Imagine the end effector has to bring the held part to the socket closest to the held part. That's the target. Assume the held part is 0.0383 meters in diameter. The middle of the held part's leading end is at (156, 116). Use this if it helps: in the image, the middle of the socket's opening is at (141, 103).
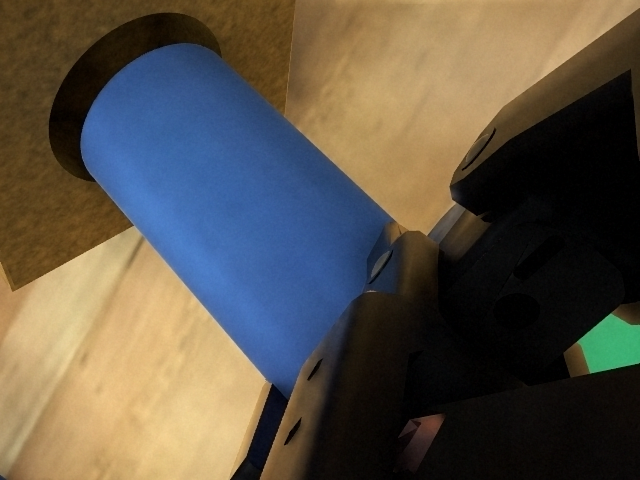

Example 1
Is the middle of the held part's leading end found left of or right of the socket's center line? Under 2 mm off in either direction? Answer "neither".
neither

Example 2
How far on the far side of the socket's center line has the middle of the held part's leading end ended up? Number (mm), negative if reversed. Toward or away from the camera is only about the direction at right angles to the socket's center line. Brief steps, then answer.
Leading end at (156, 116), socket at (141, 103)
Gap along the axis ≈ 2.4 mm
Pushed straight in, it lands at (150, 110)
Its miss has a component of 11.3 px farther from the camera
Scale that way ≈ 2.99 px/mm
Offset = 11.3 / 2.99 = 3.8 mm
Answer: +3.8

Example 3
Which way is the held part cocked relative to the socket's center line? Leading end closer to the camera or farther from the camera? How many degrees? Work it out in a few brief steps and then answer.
If it were straight, the held part would be seen about 52° from end-on
It's seen about 52° from end-on
Its rear end leans 52 - 52 = 0°
Answer: 0 degrees

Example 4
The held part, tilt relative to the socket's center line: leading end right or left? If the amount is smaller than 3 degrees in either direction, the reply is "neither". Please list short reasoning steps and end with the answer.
Leading end at (156, 116)
50 mm back along its center line: (301, 267)
If it were straight, that would be at (303, 264)
The difference has a component of 3.4 px left
At about 5.13 px/mm, that's 3.4 / 5.13 = 0.7 mm
Its rear end leans asin(0.7 / 50) = 1° that way, so its leading end points right
Answer: neither
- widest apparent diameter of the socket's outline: 201 px
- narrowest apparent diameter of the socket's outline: 135 px
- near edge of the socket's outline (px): (88, 49)
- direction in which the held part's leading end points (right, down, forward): [-0.65, -0.65, 0.39]
